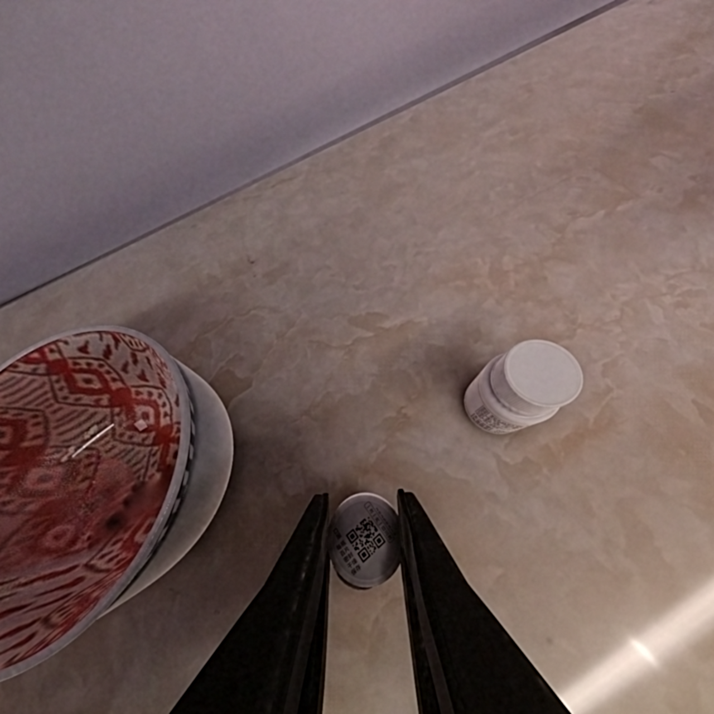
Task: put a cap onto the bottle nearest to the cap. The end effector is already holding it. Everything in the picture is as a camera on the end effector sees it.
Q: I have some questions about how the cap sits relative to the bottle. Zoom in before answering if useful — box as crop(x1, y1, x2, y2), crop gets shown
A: crop(280, 460, 470, 650)
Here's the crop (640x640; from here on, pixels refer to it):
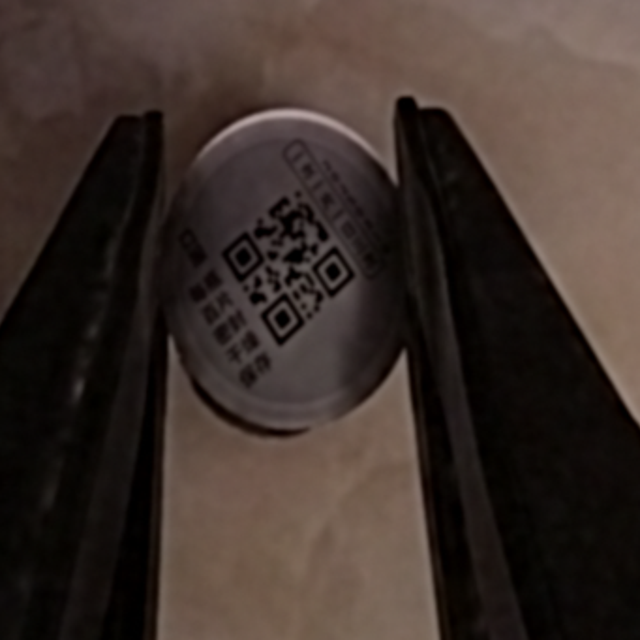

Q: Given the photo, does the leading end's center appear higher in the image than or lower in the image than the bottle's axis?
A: higher

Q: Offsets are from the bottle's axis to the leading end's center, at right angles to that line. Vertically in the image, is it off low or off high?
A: High

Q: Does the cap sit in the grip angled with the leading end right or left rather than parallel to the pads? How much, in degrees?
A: right, 1°

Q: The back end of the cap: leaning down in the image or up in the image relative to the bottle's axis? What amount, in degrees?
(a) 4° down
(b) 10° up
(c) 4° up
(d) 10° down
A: c

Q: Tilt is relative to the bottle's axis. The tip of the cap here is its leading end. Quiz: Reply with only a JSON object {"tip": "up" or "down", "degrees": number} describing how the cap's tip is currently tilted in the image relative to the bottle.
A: {"tip": "down", "degrees": 4}
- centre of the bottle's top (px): (268, 316)
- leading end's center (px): (289, 247)
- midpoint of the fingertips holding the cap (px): (284, 161)
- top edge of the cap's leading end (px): (288, 109)
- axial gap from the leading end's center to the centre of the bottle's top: 0.69 cm
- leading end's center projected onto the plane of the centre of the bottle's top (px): (296, 234)
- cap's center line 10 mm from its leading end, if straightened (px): (278, 269)
